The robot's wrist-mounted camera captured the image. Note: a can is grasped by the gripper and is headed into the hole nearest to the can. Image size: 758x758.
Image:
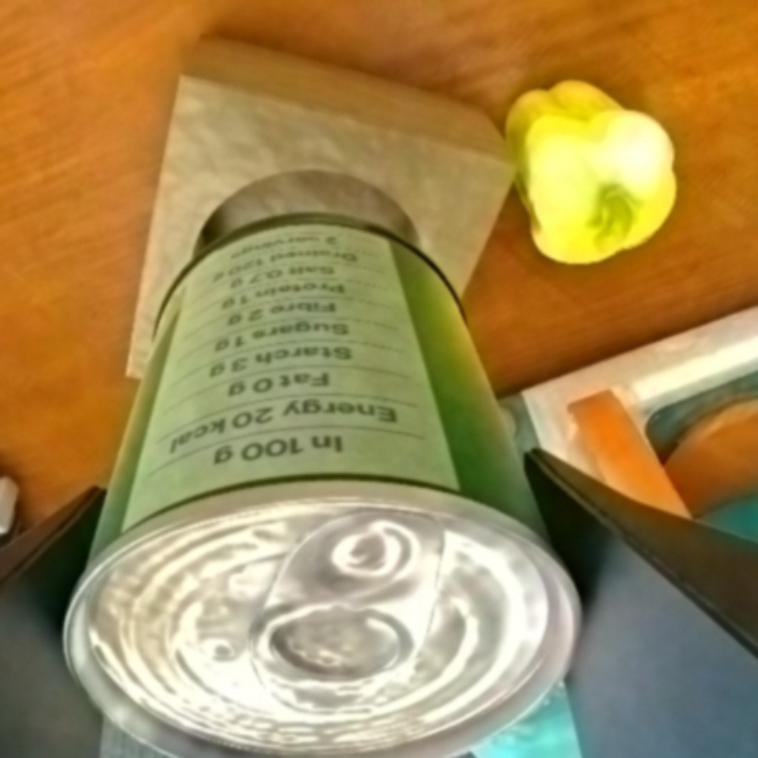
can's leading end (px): [311, 360]
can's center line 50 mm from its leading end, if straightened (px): [319, 549]
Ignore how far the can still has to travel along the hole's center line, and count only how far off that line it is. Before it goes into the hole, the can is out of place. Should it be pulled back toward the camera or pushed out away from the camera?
Pushed out
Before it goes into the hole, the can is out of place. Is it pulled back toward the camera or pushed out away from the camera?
Pulled back
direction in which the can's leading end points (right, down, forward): [-0.02, -0.44, 0.90]
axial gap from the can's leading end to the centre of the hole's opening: 59.8 mm
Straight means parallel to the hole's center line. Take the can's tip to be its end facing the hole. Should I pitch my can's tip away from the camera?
No.
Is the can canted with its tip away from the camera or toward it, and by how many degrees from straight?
Tip away from the camera, 6.6°
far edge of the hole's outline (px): [312, 368]
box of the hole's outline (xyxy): [191, 169, 425, 368]
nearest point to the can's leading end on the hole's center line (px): [314, 417]
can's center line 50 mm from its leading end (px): [318, 526]
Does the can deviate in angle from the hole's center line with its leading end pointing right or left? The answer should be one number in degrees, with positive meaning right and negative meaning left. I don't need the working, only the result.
+0.1
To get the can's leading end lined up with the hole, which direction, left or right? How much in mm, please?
right, 0.2 mm
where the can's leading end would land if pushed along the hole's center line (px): [305, 227]
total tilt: 6.6 degrees
